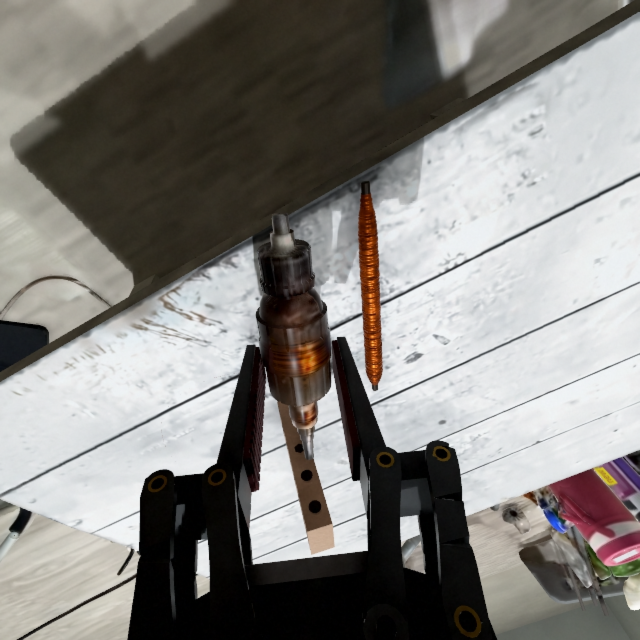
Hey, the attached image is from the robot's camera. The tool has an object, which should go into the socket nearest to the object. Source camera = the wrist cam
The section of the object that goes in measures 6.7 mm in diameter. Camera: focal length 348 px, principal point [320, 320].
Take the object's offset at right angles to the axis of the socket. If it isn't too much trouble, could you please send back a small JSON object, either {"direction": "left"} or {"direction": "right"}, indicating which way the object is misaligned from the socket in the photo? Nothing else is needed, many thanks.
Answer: {"direction": "right"}

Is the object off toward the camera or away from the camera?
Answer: away from the camera

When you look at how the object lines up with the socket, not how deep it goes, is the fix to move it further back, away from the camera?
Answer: No

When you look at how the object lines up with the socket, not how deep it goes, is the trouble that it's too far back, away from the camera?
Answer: Yes

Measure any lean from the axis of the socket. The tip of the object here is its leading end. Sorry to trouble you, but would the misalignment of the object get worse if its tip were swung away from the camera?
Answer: No
